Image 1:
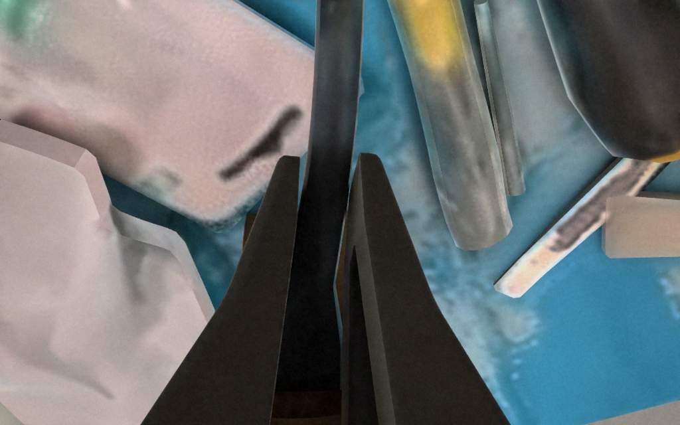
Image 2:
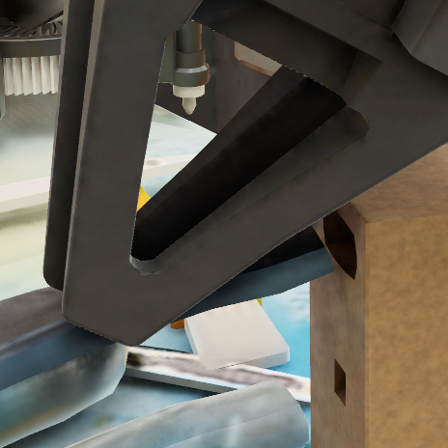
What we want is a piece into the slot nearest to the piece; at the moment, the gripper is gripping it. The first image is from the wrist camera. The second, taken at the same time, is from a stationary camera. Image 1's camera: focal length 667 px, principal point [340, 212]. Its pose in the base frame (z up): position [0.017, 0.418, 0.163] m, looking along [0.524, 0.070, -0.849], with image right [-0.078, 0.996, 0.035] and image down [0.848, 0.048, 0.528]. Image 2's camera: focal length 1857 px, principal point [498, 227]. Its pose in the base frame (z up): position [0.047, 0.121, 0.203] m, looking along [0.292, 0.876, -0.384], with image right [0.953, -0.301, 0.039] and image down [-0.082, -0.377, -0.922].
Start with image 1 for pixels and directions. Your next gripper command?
Swing the piece's tail end 5° left and 20° closer to the camera, pivoting on its leading end. Then slide it straight in.
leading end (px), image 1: [300, 386]
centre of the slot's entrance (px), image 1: [303, 398]
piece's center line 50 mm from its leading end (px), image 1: [318, 128]
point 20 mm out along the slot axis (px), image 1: [300, 321]
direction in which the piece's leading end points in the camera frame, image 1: [-0.07, 0.98, 0.20]
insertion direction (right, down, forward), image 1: [-0.01, 0.85, 0.53]
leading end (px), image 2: [321, 243]
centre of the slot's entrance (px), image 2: [339, 240]
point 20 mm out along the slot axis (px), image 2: [231, 252]
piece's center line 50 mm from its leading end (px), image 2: [59, 354]
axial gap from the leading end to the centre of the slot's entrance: 3.5 mm
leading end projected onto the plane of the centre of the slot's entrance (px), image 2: [340, 241]
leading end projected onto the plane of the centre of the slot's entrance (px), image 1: [301, 398]
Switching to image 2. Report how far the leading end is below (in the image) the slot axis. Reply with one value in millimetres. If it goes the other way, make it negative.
0.2
